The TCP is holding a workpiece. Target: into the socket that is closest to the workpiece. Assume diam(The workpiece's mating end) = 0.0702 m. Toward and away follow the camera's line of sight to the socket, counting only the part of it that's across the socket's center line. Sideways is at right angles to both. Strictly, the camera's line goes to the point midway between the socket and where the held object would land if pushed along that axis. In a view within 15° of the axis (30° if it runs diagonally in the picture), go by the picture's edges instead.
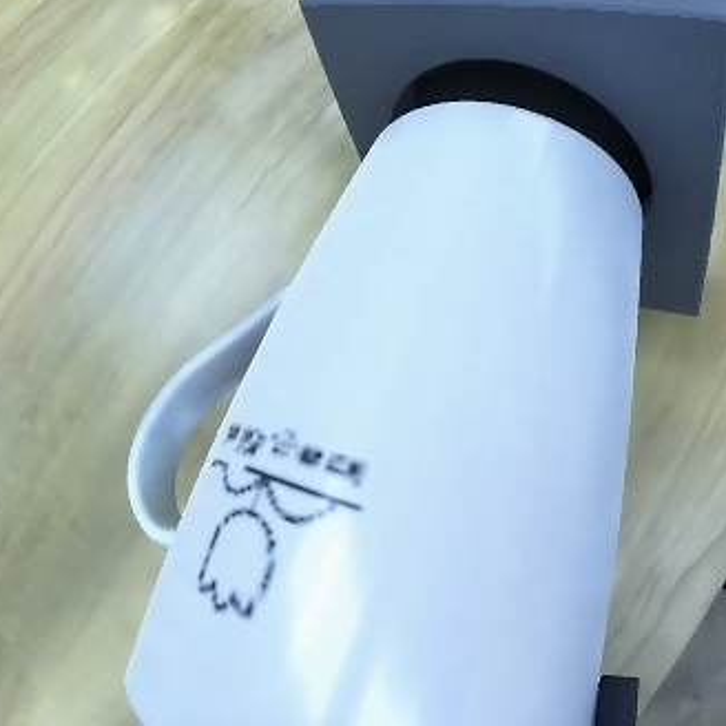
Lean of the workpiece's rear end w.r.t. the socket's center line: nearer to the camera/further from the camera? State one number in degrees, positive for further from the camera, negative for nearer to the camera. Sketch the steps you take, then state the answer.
If it were straight, the workpiece would be seen about 52° from end-on
It's seen about 55° from end-on
Its rear end leans 55 - 52 = 3° further from the camera, so its leading end points nearer to the camera
Answer: 3
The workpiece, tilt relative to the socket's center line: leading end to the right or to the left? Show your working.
Leading end at (504, 195)
50 mm back along its center line: (447, 386)
If it were straight, that would be at (420, 371)
The difference has a component of 31.0 px to the right
At about 4.91 px/mm, that's 31.0 / 4.91 = 6.3 mm
Its rear end leans asin(6.3 / 50) = 7° that way, so its leading end points to the left
Answer: left
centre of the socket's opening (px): (514, 176)
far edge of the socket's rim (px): (480, 245)
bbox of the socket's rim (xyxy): [389, 59, 652, 265]
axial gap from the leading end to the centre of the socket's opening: 7.0 mm
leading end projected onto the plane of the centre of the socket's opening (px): (514, 176)
